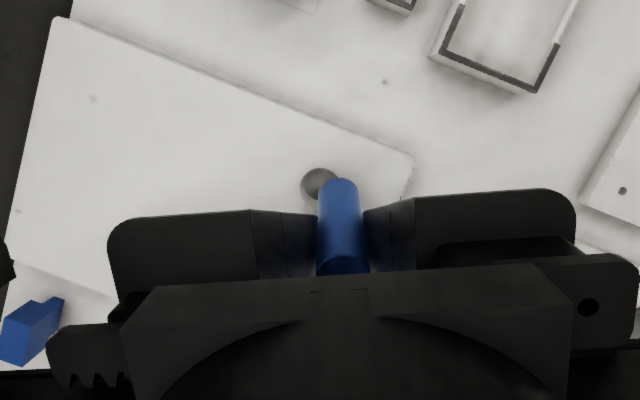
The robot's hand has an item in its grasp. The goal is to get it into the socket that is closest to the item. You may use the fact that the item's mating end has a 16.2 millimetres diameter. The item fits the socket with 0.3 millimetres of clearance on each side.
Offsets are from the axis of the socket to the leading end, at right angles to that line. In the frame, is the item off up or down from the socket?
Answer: down

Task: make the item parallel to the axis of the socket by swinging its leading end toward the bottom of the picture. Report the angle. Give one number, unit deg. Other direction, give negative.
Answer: 15

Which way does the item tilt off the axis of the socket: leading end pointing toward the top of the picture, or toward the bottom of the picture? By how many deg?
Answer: Up, 15°

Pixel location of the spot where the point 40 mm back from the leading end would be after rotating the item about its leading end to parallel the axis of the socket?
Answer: (337, 225)

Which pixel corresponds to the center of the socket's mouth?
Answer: (320, 188)

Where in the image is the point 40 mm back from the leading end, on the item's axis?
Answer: (340, 255)

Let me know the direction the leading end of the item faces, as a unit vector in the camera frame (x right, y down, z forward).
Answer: [0.02, -0.48, 0.88]

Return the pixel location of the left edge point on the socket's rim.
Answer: (299, 188)

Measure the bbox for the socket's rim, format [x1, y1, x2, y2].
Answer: [299, 168, 341, 208]

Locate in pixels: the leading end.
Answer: (338, 195)

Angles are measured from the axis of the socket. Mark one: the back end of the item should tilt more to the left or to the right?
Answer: left

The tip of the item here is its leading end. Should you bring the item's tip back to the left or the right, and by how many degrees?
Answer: The right, 2°

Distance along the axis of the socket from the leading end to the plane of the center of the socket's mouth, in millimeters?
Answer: Hard to tell when looking along the axis: about 0 to 15 mm. A side view would settle it.

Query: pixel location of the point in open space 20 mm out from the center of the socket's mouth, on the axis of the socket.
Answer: (317, 200)

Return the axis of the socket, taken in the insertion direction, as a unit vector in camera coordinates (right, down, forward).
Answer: [0.05, -0.24, 0.97]

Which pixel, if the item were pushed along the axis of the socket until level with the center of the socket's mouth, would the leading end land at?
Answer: (338, 192)

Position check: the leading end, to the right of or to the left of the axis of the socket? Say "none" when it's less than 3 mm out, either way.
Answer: Right
